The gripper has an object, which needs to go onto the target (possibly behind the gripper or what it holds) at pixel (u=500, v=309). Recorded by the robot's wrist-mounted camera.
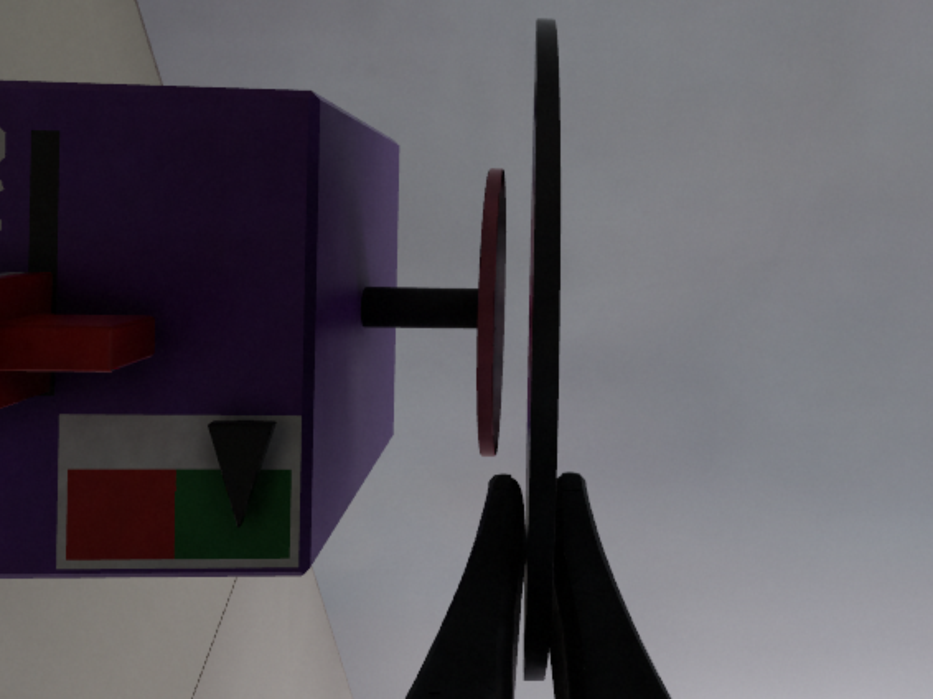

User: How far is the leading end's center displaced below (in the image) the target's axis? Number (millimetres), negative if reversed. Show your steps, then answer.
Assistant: Leading end at (529, 326), target at (500, 309)
Gap along the axis ≈ 8.6 mm
Pushed straight on, it lands at (495, 325)
Its miss has a component of 16.6 px toward the bottom of the picture
Scale that way ≈ 3.65 px/mm
Offset = 16.6 / 3.65 = 4.5 mm
So: 4.5

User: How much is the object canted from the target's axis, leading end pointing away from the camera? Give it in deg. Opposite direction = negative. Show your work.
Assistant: If it were straight, the object would be seen about 90° from end-on
It's seen about 90° from end-on
Its tail end leans 90 - 90 = 0°
So: 0

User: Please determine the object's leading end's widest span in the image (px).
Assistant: 659 px

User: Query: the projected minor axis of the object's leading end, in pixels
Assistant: 11 px

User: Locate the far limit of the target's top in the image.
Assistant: (504, 310)

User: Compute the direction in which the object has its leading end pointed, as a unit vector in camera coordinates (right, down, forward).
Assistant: [-1.00, -0.02, -0.06]

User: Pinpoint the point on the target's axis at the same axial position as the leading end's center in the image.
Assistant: (529, 309)
